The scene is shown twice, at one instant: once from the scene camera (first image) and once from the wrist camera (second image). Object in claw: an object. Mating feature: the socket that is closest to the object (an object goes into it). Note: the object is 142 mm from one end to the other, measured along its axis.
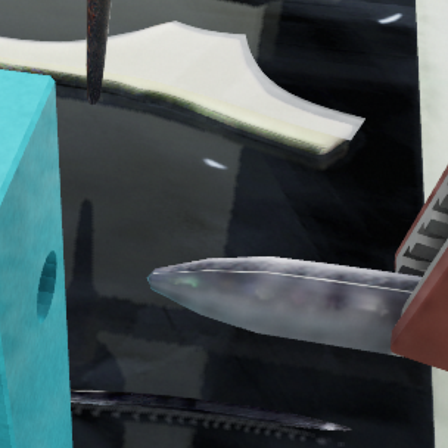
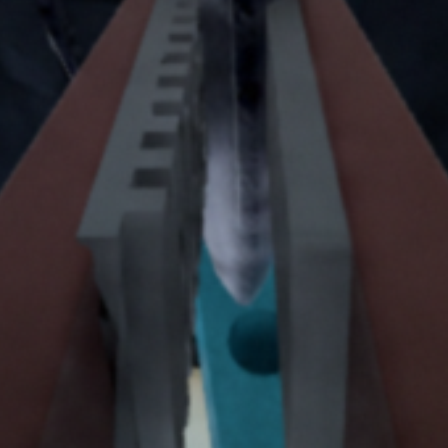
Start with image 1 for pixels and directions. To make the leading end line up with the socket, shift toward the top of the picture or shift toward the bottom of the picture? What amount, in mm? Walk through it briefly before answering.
Leading end at (146, 278), socket at (46, 287)
Gap along the axis ≈ 14.1 mm
Pushed straight in, it lands at (51, 260)
Its miss has a component of 26.9 px toward the top of the picture
Scale that way ≈ 6.82 px/mm
Offset = 26.9 / 6.82 = 3.9 mm
Answer: 3.9 mm down
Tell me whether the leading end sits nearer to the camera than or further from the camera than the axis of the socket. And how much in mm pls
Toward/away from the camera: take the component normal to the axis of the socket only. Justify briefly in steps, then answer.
Image 1: leading end at (146, 278), socket at (46, 287)
Image 2: leading end at (245, 300), socket at (261, 340)
Let g be the gap along the axis, d the offset away from image 1's camera, and s the offset downward in image 1
s ≈ -3.9 mm
In image 1 it looks 13.7 mm out along the axis: 0.98 g + 0.21 d = 13.7
In image 2 it looks -2.3 mm across the axis (right is positive): -0.78 d + 0.63 s = -2.3
Solving: g = 14.0 mm, d = -0.2 mm
Answer: 0.2 mm nearer
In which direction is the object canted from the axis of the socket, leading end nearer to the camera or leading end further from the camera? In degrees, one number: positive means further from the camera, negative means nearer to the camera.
0
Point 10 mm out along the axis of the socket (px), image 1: (113, 299)
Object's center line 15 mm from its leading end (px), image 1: (254, 295)
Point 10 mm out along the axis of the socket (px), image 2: (261, 299)
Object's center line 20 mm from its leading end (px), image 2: (241, 201)
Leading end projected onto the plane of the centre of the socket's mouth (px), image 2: (245, 359)
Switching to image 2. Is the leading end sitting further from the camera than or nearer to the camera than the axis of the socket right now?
Nearer
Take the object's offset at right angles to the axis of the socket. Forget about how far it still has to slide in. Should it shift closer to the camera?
No
